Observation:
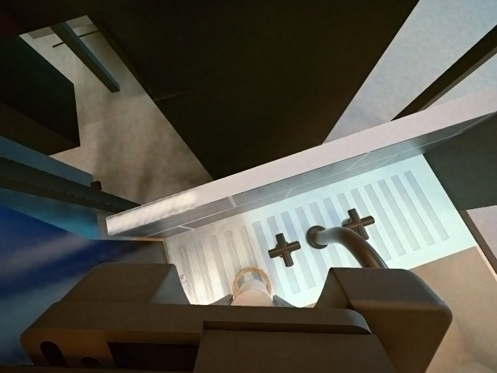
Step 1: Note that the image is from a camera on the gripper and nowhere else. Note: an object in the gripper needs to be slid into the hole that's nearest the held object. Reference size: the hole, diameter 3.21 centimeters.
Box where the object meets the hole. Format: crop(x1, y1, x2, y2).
crop(210, 240, 310, 340)
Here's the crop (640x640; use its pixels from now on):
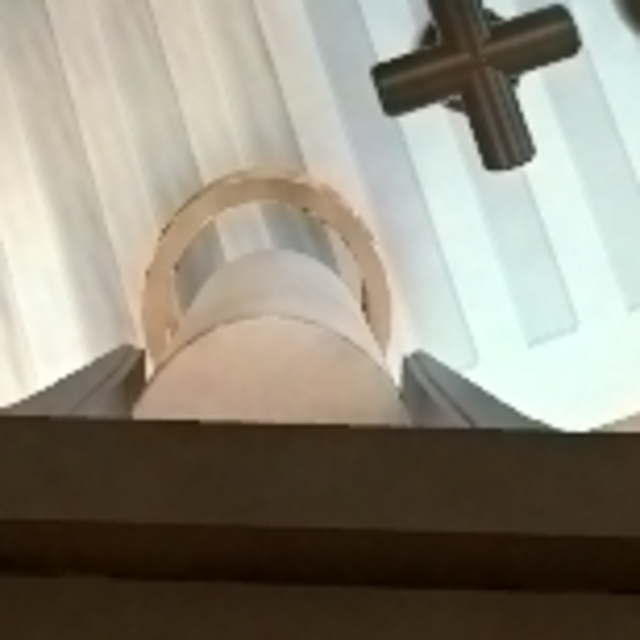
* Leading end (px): [275, 351]
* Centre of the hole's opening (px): [266, 310]
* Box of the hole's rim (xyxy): [166, 201, 366, 421]
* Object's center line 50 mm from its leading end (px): [273, 412]
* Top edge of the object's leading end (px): [274, 248]
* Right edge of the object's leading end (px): [369, 352]
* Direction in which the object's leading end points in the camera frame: [0.02, 0.35, 0.94]
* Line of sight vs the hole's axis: 11°
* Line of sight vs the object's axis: 7°
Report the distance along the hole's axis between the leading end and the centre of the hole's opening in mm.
Unclear from nearly end-on: probably 0 to 21 mm. A side view would settle it.
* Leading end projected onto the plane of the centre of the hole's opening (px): [275, 342]
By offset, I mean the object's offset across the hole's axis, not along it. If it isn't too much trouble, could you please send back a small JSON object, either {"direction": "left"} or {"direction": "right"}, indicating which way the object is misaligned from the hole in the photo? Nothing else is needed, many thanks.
{"direction": "right"}
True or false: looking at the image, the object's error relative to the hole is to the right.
True
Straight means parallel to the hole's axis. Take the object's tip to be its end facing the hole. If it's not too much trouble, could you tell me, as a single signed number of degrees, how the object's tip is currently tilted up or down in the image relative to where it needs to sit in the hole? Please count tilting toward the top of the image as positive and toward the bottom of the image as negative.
-5°
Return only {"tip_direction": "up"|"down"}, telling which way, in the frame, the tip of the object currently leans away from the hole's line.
{"tip_direction": "down"}
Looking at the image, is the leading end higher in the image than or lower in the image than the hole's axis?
Lower
